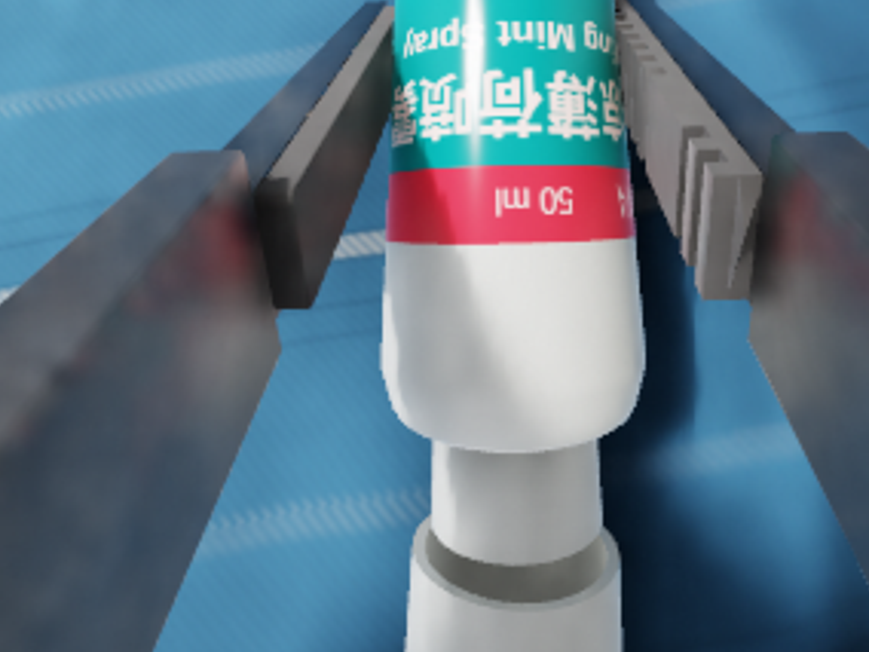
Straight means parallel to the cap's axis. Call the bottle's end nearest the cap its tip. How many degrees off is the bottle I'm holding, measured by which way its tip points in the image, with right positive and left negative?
3.1°
